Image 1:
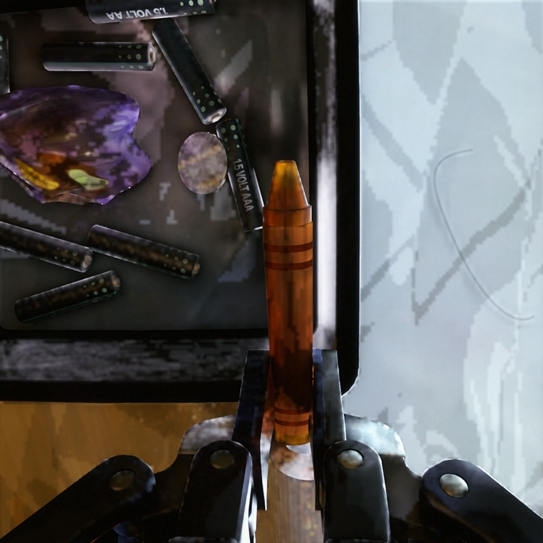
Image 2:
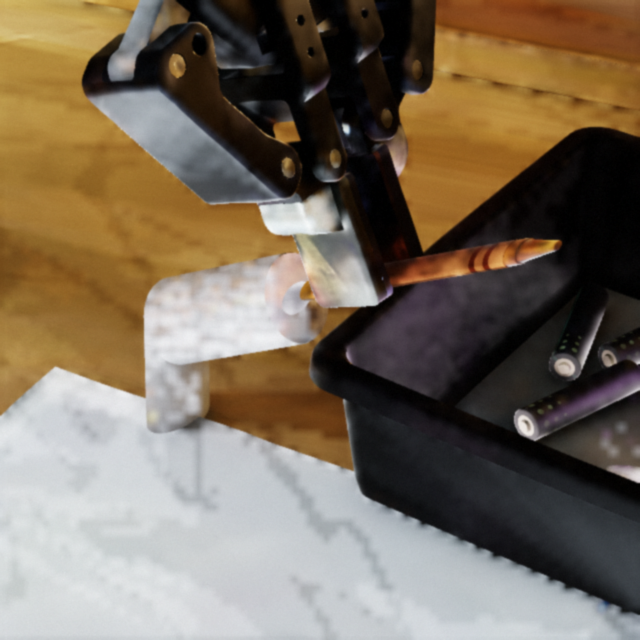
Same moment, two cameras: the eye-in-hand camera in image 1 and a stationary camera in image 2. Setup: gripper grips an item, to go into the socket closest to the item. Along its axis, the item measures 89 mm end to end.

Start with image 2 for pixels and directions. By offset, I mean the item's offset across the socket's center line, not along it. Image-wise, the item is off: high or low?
High
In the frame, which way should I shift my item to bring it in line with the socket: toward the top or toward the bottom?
bottom
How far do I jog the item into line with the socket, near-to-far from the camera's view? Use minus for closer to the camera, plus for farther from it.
-4.0 mm
